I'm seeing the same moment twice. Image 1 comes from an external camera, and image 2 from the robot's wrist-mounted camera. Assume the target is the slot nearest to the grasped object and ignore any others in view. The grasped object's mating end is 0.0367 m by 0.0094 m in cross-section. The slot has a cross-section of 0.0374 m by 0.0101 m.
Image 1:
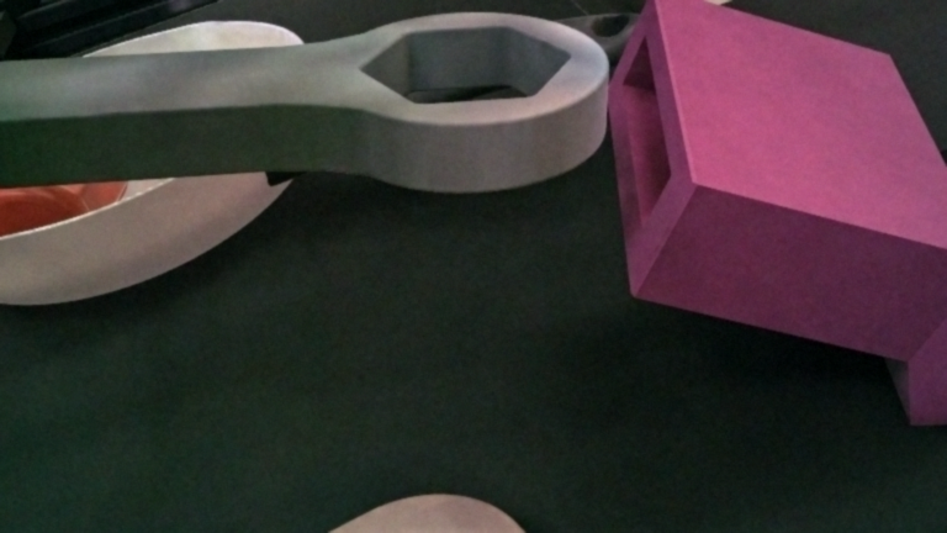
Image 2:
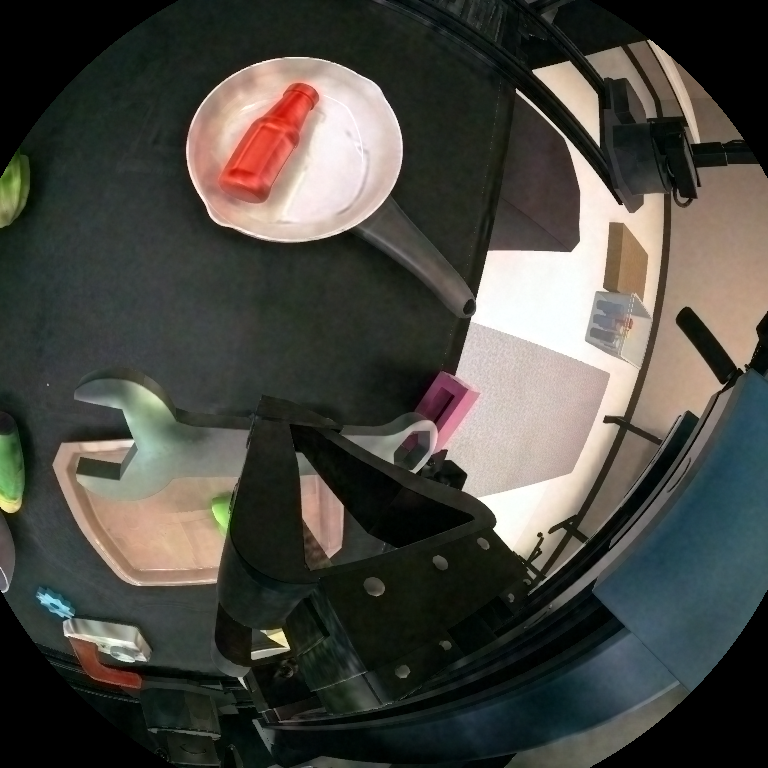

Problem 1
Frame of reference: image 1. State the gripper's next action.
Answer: Tilt the grasped object's back end 18° toward the top of the picture and 2° nearer to the camera, pivoting on its leading end. Twist it 10° clockwise, as seen from its back end. Move the grasped object 4 mm toward the bottom of the picture and 16 mm further from the camera. Then push it straight in.
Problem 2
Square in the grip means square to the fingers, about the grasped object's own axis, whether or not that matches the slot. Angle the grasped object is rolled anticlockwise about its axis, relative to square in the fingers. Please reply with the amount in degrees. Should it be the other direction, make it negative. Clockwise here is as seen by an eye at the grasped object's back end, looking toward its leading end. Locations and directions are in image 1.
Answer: 10
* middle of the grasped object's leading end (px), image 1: (604, 86)
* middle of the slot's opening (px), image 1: (644, 125)
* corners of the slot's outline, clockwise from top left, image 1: (645, 33), (671, 175), (642, 229), (621, 85)
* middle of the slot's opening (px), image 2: (430, 416)
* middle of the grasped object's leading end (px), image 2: (428, 446)
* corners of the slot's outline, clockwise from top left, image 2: (441, 386), (455, 396), (420, 445), (408, 435)
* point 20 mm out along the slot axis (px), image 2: (419, 417)
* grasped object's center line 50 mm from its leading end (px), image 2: (360, 448)
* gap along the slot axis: 12 mm
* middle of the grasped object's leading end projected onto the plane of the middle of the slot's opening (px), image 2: (434, 444)
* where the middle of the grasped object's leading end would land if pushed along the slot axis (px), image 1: (685, 108)
